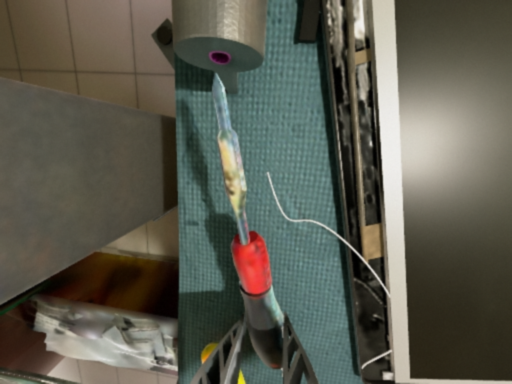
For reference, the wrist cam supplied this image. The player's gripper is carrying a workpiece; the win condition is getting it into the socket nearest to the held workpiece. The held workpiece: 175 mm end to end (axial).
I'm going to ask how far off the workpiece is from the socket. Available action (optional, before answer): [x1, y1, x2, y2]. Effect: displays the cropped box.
[170, 30, 300, 160]
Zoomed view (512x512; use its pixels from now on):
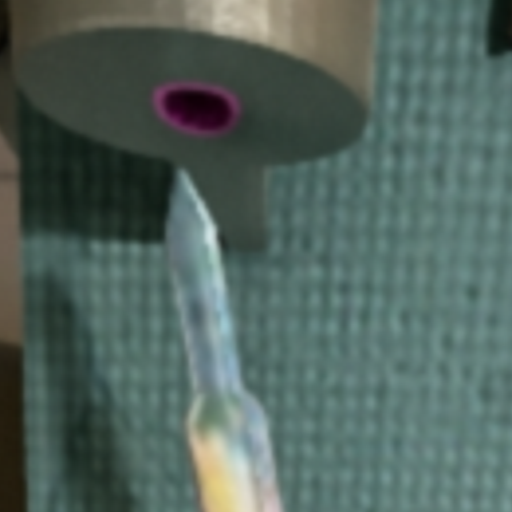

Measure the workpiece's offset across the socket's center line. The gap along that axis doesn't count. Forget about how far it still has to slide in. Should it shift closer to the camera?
Yes

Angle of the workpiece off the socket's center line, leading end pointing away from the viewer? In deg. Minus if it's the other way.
-5.5

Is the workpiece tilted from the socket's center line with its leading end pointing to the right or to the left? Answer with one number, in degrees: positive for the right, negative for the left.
-15.6

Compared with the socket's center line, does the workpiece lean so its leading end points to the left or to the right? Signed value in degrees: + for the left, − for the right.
15.6

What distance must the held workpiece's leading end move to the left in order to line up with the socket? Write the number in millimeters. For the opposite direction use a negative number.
-1.8

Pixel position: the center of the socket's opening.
(198, 111)

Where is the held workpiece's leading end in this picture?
(177, 170)

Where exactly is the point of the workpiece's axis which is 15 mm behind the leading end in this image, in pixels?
(218, 340)

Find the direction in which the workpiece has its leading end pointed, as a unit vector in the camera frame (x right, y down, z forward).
[-0.19, -0.91, -0.37]

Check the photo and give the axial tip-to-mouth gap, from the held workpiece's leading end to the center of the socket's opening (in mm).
4.4

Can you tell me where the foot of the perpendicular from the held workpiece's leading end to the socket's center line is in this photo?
(197, 165)

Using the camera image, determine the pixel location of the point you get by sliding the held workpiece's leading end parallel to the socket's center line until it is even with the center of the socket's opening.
(178, 117)

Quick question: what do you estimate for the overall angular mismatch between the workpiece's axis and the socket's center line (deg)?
16.5
